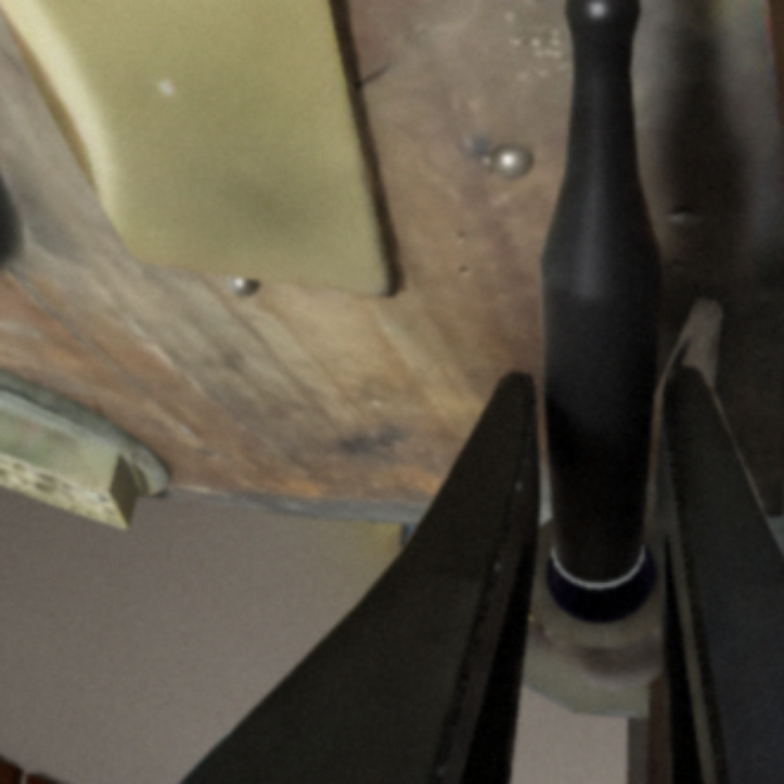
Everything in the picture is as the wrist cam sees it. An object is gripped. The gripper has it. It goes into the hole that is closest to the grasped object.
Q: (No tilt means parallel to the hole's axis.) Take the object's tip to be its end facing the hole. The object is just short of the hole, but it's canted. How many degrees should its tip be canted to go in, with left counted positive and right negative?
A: -4°

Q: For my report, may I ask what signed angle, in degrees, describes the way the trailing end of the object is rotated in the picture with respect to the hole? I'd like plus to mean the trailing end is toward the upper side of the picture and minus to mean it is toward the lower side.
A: +16°

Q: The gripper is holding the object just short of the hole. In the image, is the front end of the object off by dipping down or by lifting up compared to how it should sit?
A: down

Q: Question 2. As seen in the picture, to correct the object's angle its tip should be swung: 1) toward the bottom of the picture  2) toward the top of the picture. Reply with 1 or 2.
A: 2
